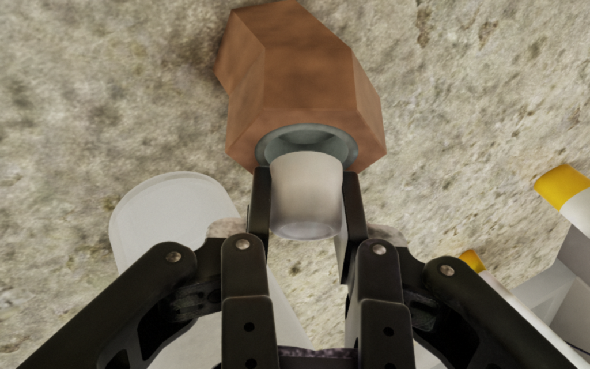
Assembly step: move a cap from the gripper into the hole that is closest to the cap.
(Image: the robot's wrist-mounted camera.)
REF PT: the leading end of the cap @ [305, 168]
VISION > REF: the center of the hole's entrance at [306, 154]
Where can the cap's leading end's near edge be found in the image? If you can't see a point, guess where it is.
[305, 150]
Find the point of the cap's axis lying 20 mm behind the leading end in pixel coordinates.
[306, 220]
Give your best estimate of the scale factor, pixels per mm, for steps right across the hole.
2.8
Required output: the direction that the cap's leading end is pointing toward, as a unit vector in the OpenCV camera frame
[0.00, -0.91, 0.41]
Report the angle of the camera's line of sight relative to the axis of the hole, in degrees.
57°
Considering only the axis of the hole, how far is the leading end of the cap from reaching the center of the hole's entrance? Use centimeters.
0.28 cm
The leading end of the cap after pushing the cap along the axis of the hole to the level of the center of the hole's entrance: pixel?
[305, 161]
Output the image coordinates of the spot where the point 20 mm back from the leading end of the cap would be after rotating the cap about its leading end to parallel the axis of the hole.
[307, 218]
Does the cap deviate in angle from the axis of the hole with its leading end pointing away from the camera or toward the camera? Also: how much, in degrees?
toward, 5°
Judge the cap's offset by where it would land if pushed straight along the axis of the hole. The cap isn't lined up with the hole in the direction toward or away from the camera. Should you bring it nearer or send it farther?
Nearer
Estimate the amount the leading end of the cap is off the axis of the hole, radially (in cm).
0.49 cm
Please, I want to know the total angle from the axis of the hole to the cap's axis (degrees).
5°
